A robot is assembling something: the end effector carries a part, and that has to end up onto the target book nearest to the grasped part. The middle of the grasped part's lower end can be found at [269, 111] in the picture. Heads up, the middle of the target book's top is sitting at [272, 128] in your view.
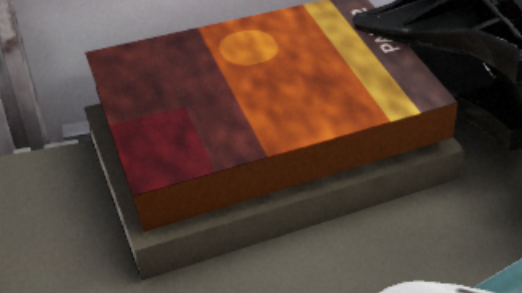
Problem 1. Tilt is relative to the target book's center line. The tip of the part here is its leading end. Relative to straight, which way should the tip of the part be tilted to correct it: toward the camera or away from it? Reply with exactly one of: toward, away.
toward
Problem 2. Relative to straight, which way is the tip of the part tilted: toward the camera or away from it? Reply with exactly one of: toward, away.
away
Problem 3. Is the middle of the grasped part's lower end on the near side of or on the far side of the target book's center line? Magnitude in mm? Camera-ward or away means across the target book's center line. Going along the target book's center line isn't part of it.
8 mm to the far side
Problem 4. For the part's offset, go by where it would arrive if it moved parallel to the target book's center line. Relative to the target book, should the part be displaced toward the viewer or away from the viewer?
Toward the viewer
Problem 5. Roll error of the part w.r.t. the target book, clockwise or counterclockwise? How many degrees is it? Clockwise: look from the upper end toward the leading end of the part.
1° clockwise
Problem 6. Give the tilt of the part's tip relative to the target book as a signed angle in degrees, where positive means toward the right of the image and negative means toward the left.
+2°
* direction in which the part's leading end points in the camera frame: [-0.04, 0.75, 0.66]
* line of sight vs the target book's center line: 51°
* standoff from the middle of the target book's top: 7 mm
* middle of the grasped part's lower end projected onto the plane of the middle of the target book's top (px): [270, 120]
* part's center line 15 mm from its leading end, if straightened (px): [269, 92]
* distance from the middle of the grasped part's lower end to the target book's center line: 8 mm
